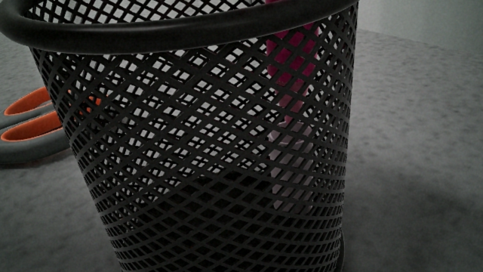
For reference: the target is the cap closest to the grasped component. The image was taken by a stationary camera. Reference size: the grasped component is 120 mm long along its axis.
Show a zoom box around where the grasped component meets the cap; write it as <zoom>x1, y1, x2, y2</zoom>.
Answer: <zoom>240, 30, 380, 170</zoom>
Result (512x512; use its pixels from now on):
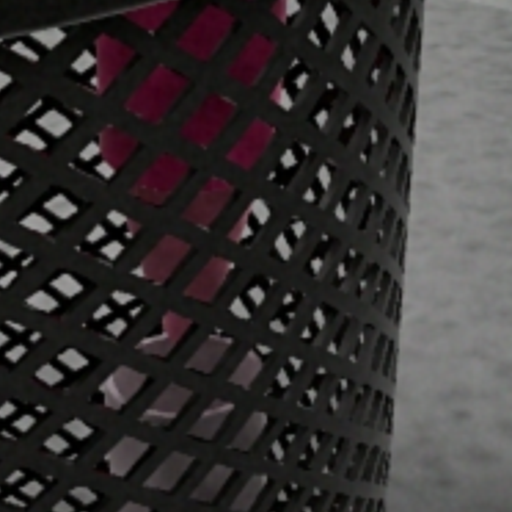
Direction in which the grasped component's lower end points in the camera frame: [0.07, 0.73, 0.68]
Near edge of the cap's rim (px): (185, 413)
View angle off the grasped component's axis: 49°
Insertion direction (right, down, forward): [0.10, 0.84, 0.53]
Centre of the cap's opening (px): (184, 373)
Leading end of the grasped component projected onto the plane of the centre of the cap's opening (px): (185, 372)
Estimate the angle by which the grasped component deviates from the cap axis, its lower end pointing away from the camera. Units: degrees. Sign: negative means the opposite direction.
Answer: 10
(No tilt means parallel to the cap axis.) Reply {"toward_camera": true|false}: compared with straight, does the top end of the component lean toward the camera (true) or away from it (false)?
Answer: {"toward_camera": true}
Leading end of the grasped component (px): (183, 338)
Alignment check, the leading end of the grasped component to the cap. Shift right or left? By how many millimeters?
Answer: Left, 0.1 mm
